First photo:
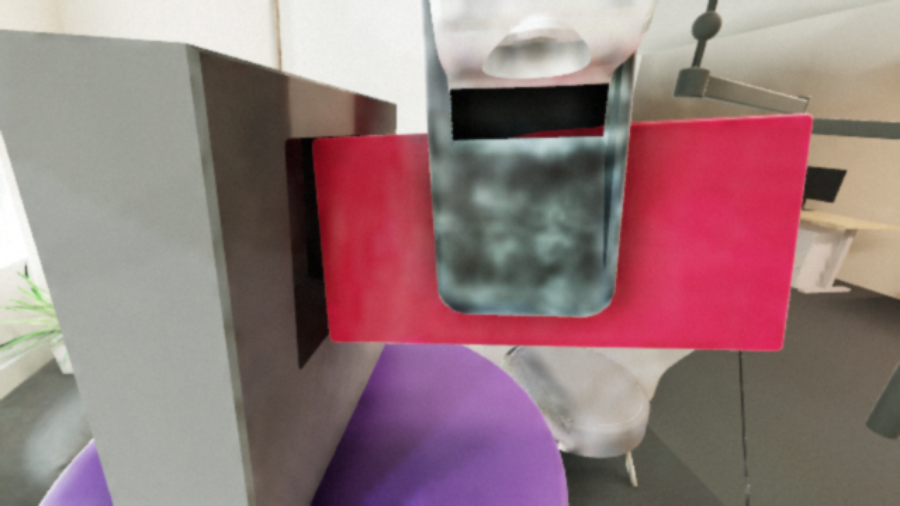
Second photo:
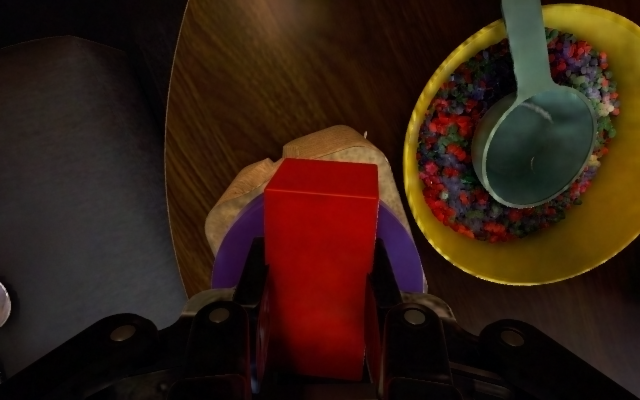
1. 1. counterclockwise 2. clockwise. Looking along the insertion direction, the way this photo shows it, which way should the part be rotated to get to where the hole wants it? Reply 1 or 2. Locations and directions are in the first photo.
1
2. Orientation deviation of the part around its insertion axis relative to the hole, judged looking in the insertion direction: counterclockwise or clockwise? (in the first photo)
clockwise
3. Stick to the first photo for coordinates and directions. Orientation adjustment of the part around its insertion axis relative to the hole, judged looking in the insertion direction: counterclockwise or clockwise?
counterclockwise
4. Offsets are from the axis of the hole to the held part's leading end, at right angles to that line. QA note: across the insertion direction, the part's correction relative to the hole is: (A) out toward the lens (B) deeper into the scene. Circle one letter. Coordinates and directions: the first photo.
A
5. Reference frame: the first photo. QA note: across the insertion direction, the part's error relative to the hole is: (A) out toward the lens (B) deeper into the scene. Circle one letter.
B
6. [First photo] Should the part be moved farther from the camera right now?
No
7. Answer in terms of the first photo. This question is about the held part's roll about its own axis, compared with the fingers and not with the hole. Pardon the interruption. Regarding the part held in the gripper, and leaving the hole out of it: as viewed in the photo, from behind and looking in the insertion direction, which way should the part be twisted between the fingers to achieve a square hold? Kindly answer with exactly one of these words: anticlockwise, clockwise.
anticlockwise
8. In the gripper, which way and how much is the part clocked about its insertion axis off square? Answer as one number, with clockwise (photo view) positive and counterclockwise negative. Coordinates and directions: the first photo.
6.4°
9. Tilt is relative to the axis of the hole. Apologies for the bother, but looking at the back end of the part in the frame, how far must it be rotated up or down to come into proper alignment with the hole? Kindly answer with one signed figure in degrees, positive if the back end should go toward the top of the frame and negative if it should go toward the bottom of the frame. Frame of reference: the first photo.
-6.6°
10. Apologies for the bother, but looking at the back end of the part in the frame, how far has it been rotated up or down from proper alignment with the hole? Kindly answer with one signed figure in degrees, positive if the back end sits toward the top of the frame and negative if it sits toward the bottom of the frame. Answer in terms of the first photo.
+6.6°
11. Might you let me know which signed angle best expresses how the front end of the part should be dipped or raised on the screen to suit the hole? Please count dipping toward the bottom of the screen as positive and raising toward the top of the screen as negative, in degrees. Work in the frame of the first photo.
-6.6°
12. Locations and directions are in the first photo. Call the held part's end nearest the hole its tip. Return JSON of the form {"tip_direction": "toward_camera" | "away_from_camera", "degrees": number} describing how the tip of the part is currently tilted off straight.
{"tip_direction": "away_from_camera", "degrees": 3.6}
